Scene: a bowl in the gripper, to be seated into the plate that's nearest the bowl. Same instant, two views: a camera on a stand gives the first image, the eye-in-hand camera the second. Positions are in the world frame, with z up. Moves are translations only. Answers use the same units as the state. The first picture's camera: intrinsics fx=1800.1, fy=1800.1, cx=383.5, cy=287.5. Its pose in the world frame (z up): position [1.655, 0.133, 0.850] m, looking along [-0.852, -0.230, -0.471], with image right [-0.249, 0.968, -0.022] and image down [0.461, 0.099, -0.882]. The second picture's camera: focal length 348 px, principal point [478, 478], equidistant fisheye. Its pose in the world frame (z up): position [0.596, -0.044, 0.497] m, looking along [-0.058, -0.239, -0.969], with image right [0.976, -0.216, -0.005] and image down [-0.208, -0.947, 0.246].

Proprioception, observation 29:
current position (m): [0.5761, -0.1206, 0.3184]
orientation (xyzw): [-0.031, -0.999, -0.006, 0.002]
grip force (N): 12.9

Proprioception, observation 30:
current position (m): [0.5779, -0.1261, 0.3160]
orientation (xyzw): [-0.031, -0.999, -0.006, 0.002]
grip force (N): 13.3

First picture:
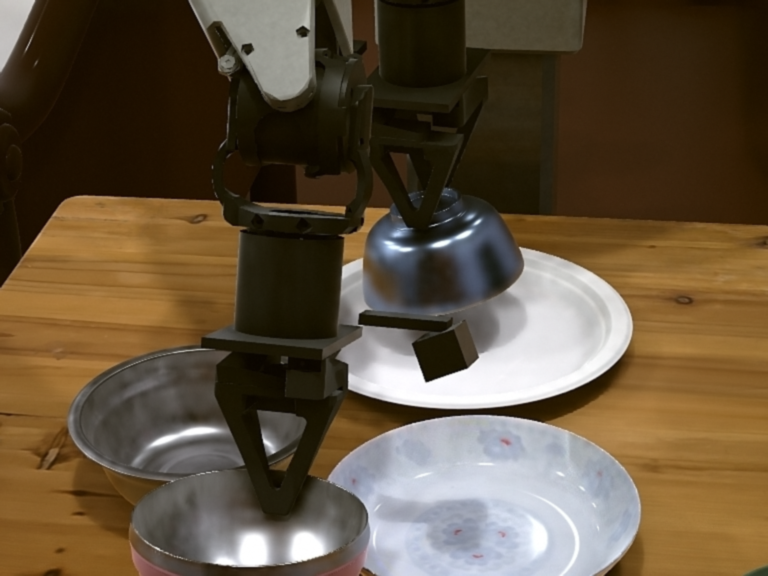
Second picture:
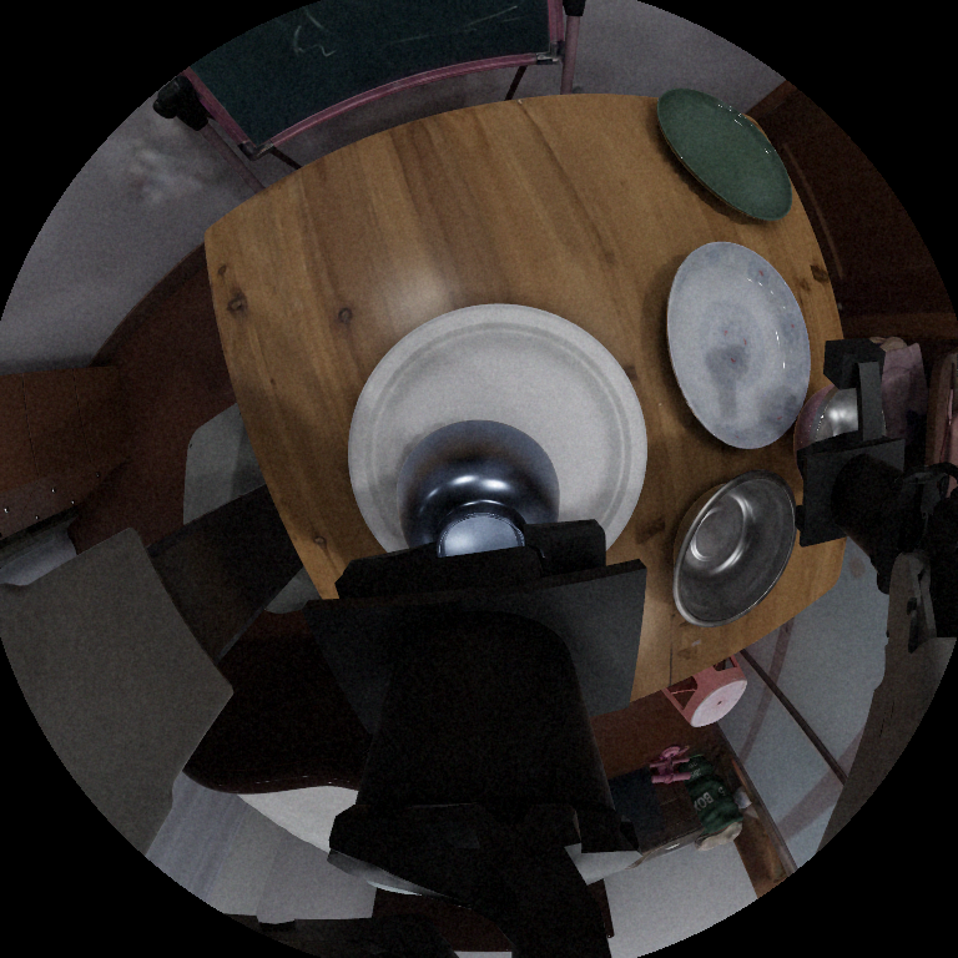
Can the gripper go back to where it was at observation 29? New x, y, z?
[0.5761, -0.1206, 0.3184]
